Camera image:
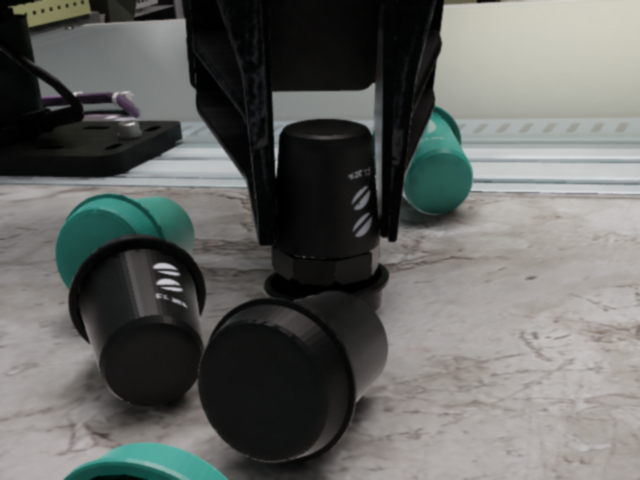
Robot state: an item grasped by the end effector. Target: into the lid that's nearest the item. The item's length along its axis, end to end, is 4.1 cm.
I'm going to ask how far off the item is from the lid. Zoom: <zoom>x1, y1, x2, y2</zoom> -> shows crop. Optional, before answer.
<zoom>240, 70, 500, 330</zoom>
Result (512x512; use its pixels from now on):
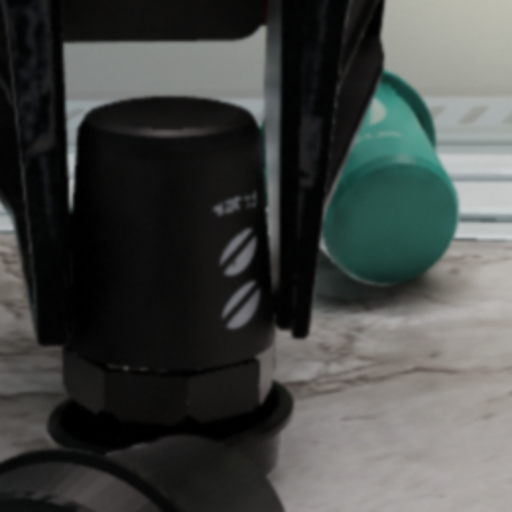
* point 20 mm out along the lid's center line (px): (155, 278)
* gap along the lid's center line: 3.2 mm
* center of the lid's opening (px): (169, 408)
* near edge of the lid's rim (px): (173, 448)
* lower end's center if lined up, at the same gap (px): (167, 388)
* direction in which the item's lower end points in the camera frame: [0.01, 0.94, 0.33]
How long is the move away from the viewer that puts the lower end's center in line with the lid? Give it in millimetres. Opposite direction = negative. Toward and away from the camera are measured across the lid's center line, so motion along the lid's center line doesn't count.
-0.1
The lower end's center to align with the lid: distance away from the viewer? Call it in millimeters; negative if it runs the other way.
-0.1
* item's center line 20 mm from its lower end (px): (169, 256)
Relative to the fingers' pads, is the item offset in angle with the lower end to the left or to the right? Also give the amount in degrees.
1° right
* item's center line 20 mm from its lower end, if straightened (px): (155, 256)
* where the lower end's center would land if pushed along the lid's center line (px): (172, 407)
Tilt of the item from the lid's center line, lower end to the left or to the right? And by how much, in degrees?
5° left
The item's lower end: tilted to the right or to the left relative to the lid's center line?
left
